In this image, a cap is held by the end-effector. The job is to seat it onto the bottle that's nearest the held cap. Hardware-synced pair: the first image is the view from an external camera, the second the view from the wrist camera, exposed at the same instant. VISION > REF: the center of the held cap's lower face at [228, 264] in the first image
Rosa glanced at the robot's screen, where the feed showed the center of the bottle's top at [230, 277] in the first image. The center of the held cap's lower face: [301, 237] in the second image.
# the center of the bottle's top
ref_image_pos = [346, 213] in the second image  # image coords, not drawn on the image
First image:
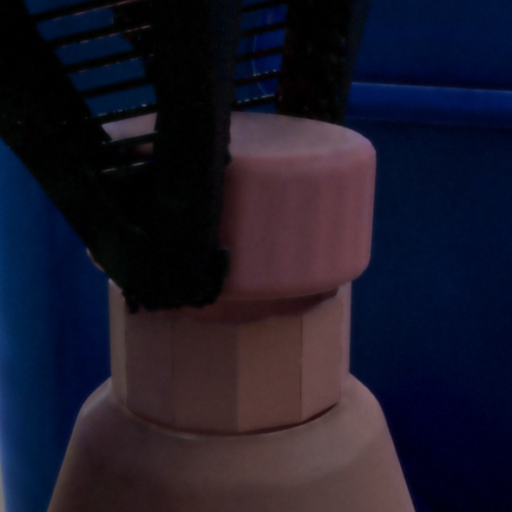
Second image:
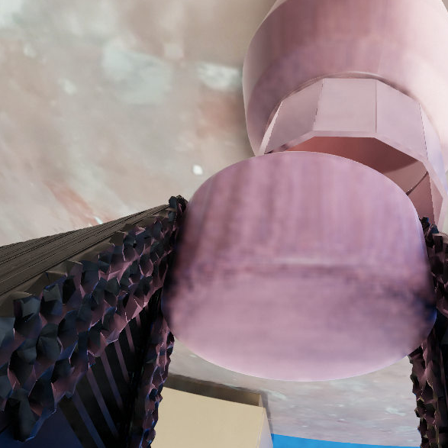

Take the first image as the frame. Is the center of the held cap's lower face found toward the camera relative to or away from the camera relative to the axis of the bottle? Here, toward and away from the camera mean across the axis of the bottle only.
toward

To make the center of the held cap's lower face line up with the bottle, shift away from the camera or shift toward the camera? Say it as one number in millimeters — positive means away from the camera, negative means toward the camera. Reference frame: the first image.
10.0
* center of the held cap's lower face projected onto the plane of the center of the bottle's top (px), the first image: [228, 296]

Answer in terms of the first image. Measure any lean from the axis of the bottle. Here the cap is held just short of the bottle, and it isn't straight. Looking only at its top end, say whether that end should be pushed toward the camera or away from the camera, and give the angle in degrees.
Toward the camera, 6°
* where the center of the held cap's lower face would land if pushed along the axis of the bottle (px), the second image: [304, 216]
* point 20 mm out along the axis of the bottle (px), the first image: [230, 181]
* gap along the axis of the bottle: 6.5 mm
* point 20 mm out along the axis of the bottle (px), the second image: [339, 285]

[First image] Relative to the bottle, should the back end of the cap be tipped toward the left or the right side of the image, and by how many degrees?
Toward the left side, 3 degrees
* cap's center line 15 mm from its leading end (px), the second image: [299, 293]
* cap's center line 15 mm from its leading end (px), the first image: [231, 187]

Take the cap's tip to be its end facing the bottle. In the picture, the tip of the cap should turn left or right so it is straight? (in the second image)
right

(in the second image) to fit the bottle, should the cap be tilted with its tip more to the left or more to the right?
right
